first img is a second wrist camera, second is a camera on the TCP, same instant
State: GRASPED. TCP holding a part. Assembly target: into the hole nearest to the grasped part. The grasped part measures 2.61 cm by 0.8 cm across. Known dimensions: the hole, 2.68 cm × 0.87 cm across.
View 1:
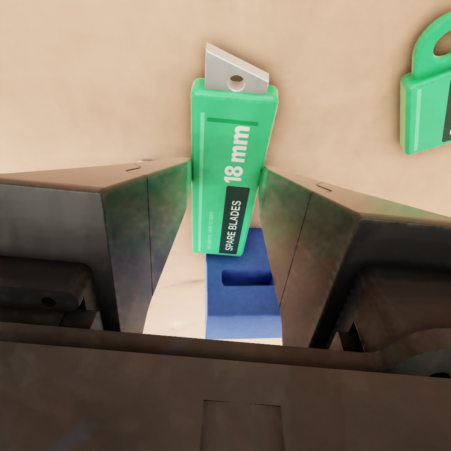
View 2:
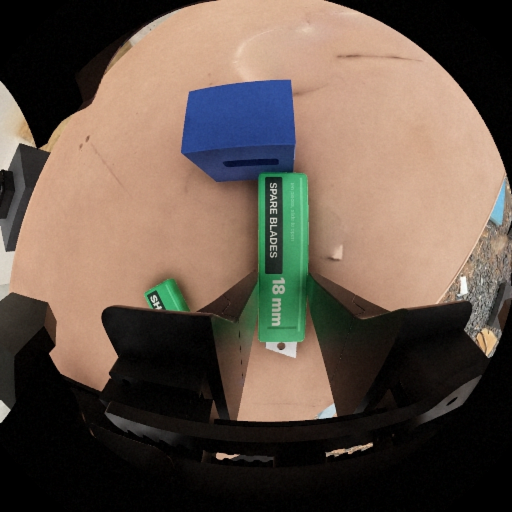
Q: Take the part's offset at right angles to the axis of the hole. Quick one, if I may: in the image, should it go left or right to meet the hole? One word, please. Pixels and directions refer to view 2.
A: left
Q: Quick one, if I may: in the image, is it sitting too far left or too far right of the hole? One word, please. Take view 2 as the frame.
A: right
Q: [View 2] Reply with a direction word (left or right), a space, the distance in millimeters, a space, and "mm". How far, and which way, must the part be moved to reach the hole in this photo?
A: left 16.2 mm
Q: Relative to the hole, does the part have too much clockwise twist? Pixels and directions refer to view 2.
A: Yes.
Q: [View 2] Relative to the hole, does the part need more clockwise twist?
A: No.
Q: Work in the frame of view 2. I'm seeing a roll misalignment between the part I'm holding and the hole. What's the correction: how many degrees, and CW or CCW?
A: 6° CCW
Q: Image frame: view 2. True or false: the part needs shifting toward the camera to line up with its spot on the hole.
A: True
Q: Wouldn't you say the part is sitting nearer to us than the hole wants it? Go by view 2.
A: No
